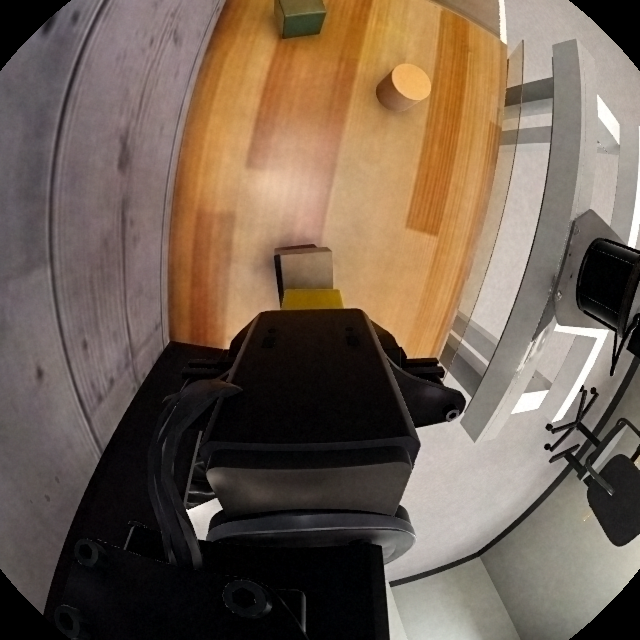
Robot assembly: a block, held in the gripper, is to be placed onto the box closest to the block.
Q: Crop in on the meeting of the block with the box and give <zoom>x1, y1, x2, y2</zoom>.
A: <zoom>190, 210, 400, 420</zoom>
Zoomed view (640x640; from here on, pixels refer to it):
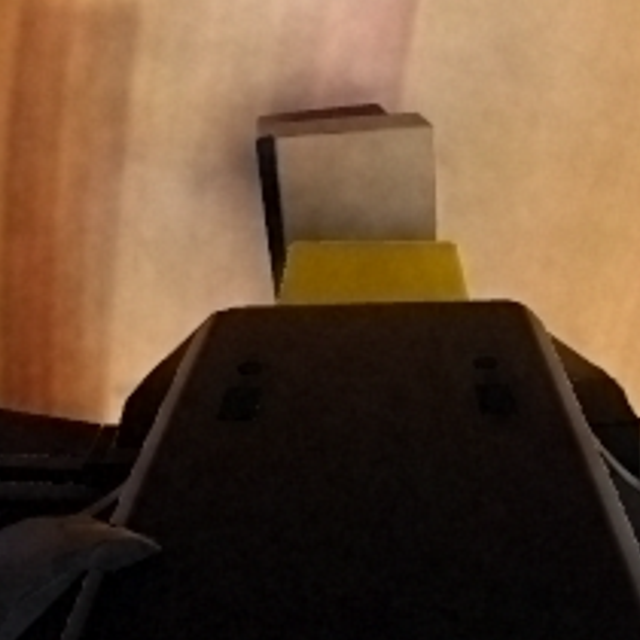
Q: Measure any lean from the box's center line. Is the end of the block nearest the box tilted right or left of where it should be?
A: right
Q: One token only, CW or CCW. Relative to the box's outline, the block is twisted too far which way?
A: CW
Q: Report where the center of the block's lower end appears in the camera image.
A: (373, 318)
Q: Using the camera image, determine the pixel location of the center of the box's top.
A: (364, 287)
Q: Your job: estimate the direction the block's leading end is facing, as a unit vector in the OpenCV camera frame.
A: [-0.03, -0.50, 0.87]
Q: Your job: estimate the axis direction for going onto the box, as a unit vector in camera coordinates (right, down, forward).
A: [-0.15, -0.40, 0.90]
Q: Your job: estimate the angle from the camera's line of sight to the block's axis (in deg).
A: 29
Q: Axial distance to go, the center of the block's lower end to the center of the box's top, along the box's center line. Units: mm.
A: 15 mm
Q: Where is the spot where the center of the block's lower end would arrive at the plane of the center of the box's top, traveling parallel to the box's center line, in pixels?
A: (363, 288)
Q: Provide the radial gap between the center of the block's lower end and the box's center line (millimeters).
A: 0
